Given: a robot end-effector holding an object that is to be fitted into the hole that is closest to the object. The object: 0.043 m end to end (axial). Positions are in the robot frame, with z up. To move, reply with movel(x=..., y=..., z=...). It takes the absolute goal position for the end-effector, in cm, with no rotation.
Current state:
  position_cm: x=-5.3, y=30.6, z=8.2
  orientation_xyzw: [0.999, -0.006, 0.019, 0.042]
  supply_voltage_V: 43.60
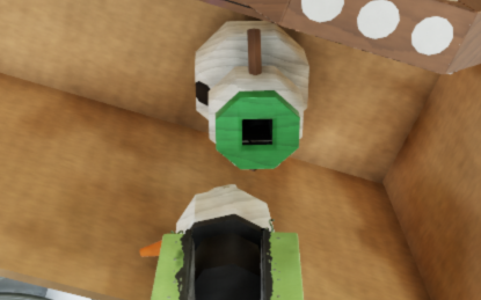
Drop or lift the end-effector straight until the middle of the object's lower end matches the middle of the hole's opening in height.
movel(x=-5.3, y=30.6, z=6.7)
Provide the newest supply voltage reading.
43.60 V
